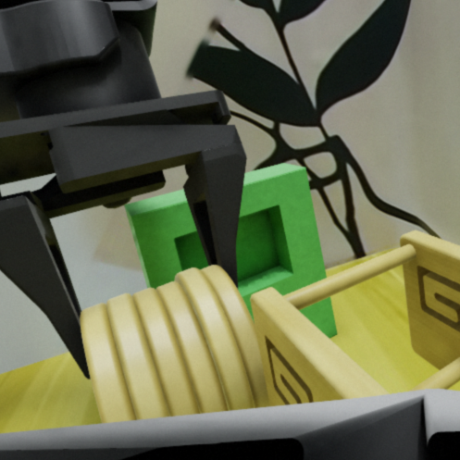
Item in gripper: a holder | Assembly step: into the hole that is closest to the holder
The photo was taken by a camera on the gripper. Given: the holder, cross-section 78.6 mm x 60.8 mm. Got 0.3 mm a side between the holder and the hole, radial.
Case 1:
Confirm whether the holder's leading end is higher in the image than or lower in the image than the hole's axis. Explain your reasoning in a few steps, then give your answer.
Leading end at [349, 321], hole at [238, 258]
Gap along the axis ≈ 167.1 mm
Pushed straight in, it lands at [231, 235]
Its miss has a component of 23.6 px toward the top of the picture
Scale that way ≈ 1.29 px/mm
Offset = 23.6 / 1.29 = 18.3 mm
Final answer: higher

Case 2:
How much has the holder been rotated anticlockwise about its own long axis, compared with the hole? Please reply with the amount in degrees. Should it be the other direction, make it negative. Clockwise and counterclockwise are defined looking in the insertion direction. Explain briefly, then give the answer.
Across its leading end, its midline runs from [261, 364] to [418, 287]
Matched to the hole, that would run from [262, 367] to [417, 284]
So it's rolled about 2° clockwise
Final answer: -2

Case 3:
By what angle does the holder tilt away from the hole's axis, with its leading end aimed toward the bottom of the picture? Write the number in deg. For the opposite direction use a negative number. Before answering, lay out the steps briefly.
Leading end at [349, 321]
50 mm back along its center line: [427, 382]
If it were straight, that would be at [428, 379]
The difference has a component of 3.2 px toward the bottom of the picture
At about 2.85 px/mm, that's 3.2 / 2.85 = 1.1 mm
Its back end leans asin(1.1 / 50) = 1° that way, so its leading end points toward the top of the picture
Final answer: -1
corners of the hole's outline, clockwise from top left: [173, 238], [279, 204], [293, 274], [194, 317]
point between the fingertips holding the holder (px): [436, 428]
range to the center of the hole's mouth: 34.6 cm
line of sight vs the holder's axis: 41°
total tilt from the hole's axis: 1°
